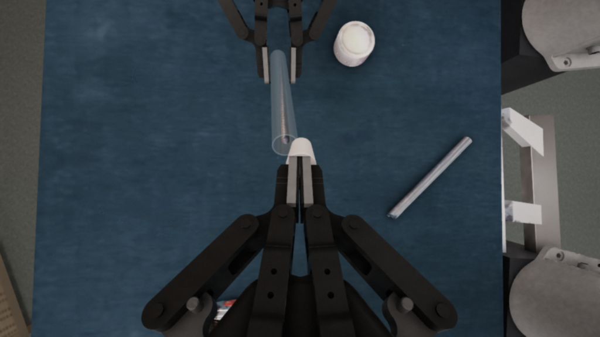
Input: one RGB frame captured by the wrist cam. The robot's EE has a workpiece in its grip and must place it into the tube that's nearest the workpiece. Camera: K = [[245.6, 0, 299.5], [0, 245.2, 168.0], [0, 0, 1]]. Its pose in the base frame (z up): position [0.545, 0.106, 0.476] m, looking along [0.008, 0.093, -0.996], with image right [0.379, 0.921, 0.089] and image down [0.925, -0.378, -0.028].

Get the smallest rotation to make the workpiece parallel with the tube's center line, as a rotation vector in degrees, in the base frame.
[-3, 7, 5]

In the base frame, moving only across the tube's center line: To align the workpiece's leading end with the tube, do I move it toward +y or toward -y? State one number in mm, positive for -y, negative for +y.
11.9

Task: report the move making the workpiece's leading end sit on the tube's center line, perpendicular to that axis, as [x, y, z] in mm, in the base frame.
[-1.6, -11.9, -2.4]

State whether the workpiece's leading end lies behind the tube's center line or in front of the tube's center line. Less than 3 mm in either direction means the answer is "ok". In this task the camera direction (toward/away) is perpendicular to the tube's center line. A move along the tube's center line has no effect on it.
ok

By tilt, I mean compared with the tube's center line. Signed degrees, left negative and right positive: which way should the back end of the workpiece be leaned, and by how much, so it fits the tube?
+6°

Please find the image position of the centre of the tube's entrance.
(285, 145)

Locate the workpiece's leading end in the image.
(301, 145)

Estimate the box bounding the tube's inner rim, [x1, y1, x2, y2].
[273, 135, 297, 154]

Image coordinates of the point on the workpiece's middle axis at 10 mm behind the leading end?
(301, 153)

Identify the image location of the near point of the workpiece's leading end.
(300, 136)

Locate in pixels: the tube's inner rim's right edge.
(297, 144)

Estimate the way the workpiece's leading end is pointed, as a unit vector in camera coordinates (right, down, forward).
[0.01, -0.61, 0.79]

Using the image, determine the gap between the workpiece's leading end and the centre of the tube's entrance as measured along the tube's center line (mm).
5.4 mm

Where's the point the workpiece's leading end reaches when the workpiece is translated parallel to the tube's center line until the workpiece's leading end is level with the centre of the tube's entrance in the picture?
(300, 141)

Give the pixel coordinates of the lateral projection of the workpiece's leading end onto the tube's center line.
(285, 150)

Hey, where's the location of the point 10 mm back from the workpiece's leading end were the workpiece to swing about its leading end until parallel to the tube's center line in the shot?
(302, 154)
